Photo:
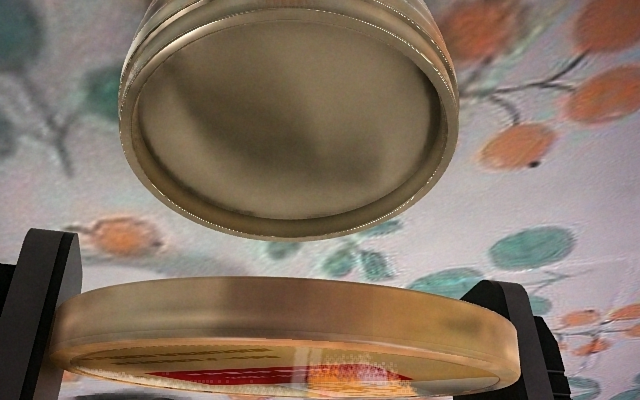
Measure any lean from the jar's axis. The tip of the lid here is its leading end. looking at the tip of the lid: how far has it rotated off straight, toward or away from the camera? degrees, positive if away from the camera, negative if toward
-14°
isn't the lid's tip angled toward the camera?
yes
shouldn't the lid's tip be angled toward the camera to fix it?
no
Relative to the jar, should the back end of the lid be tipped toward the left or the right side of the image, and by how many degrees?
Toward the right side, 3 degrees
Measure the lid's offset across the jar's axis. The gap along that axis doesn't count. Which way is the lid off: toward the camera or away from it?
Away from the camera, 0.6 mm.
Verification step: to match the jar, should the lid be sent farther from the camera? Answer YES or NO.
NO
